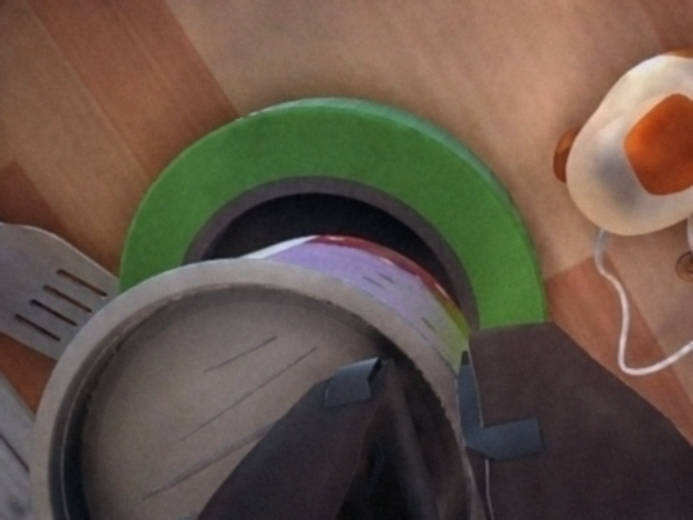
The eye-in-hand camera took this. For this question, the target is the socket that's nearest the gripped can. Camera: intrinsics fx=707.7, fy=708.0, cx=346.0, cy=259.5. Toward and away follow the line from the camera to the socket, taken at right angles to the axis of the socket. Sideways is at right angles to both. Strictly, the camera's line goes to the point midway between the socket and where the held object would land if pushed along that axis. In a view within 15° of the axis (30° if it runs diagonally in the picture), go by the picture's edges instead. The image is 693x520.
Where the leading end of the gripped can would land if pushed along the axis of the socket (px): (348, 341)
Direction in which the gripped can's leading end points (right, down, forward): [0.17, -0.11, 0.98]
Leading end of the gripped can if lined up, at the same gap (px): (298, 371)
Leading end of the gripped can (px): (329, 385)
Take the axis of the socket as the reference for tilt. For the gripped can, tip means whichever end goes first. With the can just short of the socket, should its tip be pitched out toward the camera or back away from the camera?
Out toward the camera
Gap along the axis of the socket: 21 mm
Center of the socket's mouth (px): (321, 328)
